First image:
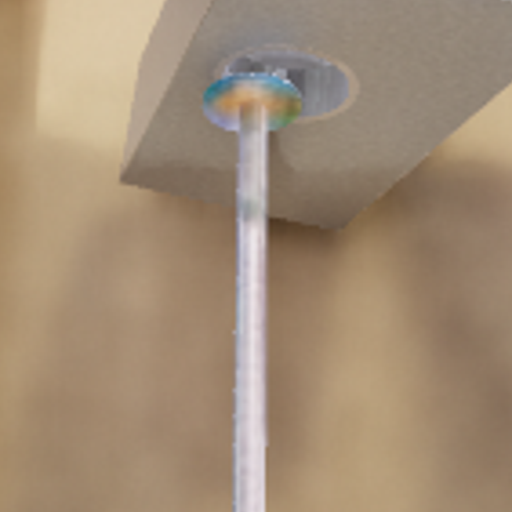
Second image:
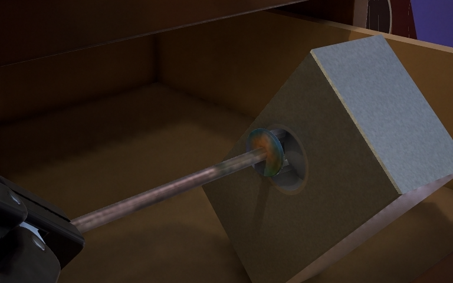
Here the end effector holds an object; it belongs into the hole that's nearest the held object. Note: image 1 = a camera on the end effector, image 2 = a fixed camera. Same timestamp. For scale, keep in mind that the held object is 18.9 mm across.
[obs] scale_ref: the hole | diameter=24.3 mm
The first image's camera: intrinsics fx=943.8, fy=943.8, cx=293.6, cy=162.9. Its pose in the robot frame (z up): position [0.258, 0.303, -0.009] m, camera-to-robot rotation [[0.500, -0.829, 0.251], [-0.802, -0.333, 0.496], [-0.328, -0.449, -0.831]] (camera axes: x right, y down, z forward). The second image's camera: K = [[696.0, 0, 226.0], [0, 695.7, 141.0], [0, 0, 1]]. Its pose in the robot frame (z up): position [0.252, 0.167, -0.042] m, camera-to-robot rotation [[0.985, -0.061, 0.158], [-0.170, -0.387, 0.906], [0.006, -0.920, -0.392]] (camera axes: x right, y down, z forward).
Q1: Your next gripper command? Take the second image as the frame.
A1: Tilt the object's tail end 3° toward the top of the picture and 4° away from the viewer, pivoting on its leading end. Move the object 4.6 mm toward the bottom of the picture and 3.9 mm toward the viewer. Then push it straight in.
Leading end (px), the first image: [252, 99]
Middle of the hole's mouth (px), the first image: [285, 85]
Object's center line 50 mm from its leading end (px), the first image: [250, 359]
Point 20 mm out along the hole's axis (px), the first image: [277, 180]
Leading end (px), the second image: [266, 152]
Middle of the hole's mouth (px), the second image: [283, 159]
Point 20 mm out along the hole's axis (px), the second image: [241, 173]
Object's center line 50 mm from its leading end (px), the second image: [161, 193]
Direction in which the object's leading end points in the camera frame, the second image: [0.74, -0.27, 0.62]
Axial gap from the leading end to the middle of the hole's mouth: 3.5 mm
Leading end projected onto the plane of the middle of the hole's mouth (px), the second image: [273, 149]
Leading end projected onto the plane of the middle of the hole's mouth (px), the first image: [254, 84]

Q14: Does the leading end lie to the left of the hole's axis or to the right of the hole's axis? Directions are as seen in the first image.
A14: Left

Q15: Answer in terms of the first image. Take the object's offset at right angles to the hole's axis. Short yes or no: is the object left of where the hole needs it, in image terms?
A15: Yes
